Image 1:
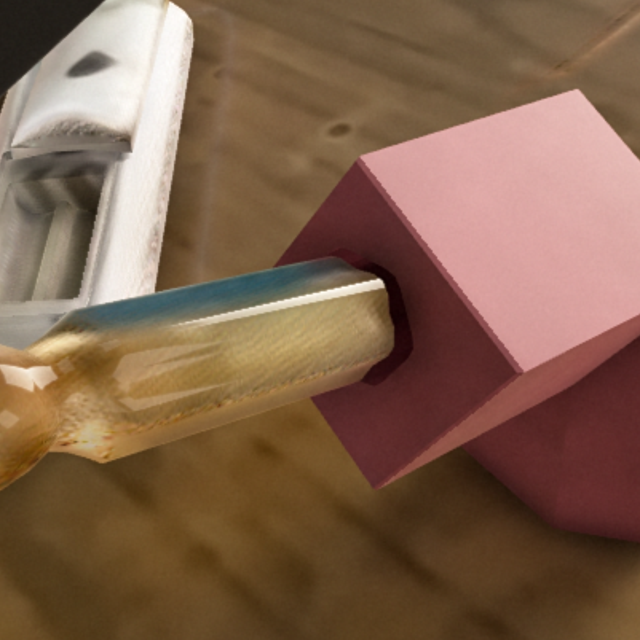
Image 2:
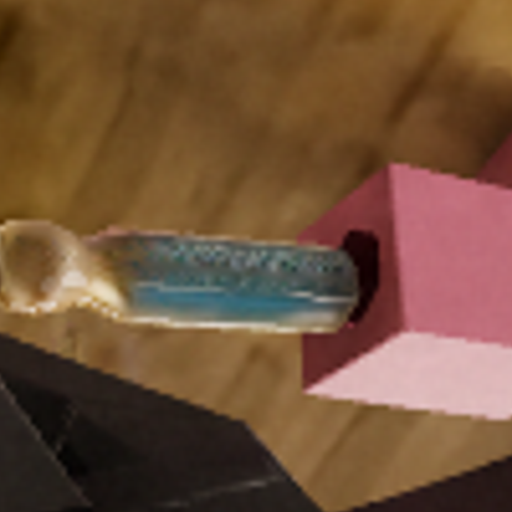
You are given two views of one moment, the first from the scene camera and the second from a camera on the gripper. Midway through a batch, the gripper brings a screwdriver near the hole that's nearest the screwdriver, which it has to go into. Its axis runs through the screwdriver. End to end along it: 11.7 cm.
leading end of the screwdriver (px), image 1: [359, 315]
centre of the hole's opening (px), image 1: [356, 317]
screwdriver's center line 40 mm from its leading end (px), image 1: [68, 392]
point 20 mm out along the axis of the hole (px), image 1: [221, 373]
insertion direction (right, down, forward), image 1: [0.80, -0.32, 0.51]
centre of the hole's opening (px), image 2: [352, 277]
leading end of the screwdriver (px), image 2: [343, 289]
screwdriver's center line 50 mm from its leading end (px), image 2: [36, 267]
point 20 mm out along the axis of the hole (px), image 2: [235, 254]
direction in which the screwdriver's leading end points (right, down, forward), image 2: [0.85, 0.20, 0.49]
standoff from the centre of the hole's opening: 1.5 mm
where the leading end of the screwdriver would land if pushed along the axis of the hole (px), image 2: [351, 291]
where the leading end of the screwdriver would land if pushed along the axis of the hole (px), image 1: [369, 311]
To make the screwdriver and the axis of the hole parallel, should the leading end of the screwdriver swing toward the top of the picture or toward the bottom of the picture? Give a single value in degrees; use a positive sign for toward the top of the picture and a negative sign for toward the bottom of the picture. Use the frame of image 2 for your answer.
-5.9
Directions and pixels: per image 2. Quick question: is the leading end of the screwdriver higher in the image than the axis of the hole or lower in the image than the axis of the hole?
lower
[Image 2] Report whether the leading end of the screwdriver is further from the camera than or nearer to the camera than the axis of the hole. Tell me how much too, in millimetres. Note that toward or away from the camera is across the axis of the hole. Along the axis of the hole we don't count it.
nearer, 0.4 mm
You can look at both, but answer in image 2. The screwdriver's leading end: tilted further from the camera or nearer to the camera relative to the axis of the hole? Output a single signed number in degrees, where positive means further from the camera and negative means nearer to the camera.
6.1
